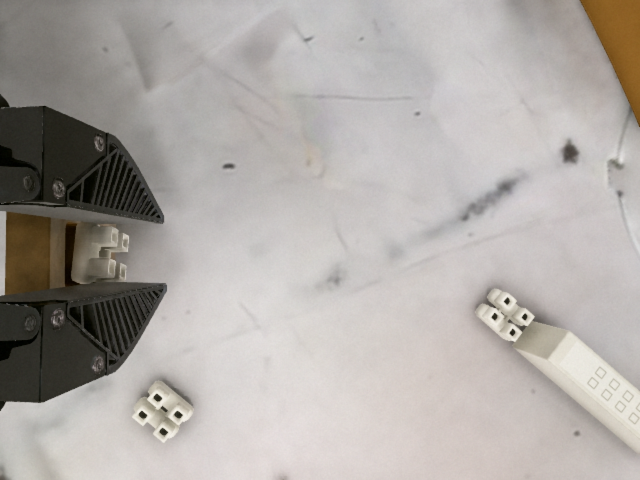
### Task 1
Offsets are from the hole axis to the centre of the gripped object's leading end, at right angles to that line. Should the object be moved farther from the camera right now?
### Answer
Yes
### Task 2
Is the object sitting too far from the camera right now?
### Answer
No
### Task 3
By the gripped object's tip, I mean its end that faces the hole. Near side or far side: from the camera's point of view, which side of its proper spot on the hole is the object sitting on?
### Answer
Near side
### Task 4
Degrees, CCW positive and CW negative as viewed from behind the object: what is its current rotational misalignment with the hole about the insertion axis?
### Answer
-12°
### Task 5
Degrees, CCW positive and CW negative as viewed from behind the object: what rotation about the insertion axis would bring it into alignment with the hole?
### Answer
12°
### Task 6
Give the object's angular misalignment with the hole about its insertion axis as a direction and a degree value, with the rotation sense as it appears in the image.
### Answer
clockwise 12 deg
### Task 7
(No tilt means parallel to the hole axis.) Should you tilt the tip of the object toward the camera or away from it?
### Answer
toward
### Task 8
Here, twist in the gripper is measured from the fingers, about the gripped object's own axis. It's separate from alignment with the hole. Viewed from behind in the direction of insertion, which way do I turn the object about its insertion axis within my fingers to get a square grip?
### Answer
Anticlockwise
